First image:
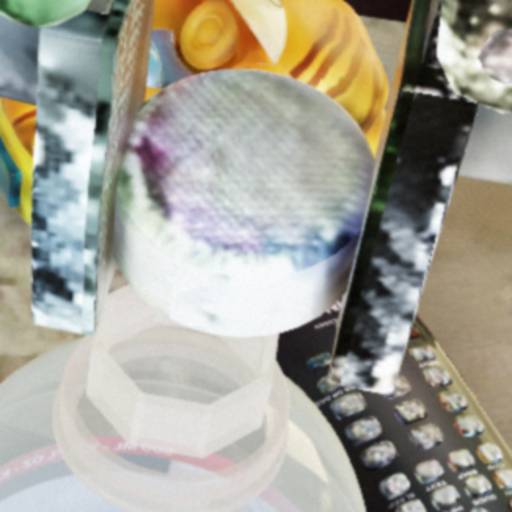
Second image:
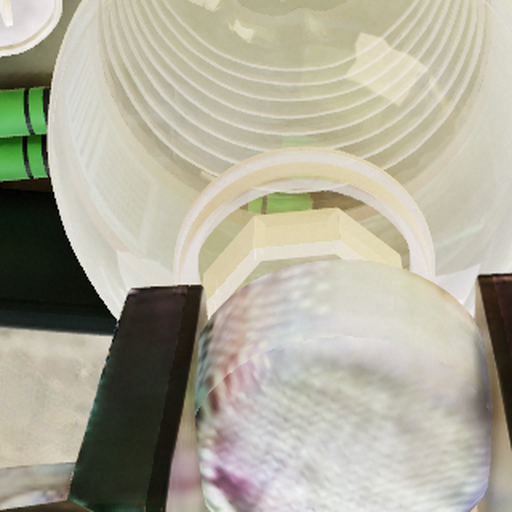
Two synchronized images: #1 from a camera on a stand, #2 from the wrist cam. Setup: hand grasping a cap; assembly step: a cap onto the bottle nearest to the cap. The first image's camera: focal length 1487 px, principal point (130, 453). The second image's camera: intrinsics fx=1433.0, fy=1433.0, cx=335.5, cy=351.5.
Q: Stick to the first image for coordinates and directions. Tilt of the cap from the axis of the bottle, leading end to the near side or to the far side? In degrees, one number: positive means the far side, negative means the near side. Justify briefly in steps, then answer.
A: If it were straight, the cap would be seen about 46° from end-on
It's seen about 37° from end-on
Its tail end leans 46 - 37 = 9° to the near side, so its leading end points to the far side
=> 9
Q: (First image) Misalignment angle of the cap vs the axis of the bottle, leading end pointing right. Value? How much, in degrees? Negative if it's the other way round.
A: 2
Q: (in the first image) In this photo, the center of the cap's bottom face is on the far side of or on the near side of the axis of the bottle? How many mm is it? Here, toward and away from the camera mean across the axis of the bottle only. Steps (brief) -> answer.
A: The first image: leading end at (236, 229), bottle at (186, 339)
The second image: leading end at (340, 380), bottle at (307, 336)
Let g be the gap along the axis, d the offset away from the first image's camera, and s the offset to the right in the first image
s ≈ 3.0 mm
In the first image it looks 12.2 mm out along the axis: 0.67 g + 0.74 d - 0.01 s = 12.2
In the second image it looks 4.1 mm out along the axis: 0.48 g - 0.88 d - 0.04 s = 4.1
Solving: g = 14.7 mm, d = 3.2 mm
=> 3.2 mm to the far side
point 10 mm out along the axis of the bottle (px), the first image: (198, 276)
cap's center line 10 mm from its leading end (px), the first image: (246, 168)
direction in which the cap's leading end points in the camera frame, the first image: [-0.03, 0.47, 0.88]
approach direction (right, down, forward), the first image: [-0.09, 0.60, 0.80]
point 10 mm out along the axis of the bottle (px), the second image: (309, 388)
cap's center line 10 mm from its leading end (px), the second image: (342, 458)
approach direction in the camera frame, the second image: [-0.04, -0.49, 0.87]
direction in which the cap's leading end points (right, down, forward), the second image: [-0.01, -0.63, 0.78]
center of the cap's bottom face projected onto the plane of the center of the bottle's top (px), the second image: (334, 304)
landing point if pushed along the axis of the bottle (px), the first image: (216, 323)
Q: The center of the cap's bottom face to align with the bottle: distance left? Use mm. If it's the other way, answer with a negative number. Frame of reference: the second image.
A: 2.9
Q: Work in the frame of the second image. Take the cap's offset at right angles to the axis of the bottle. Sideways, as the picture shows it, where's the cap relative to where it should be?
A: Too far right
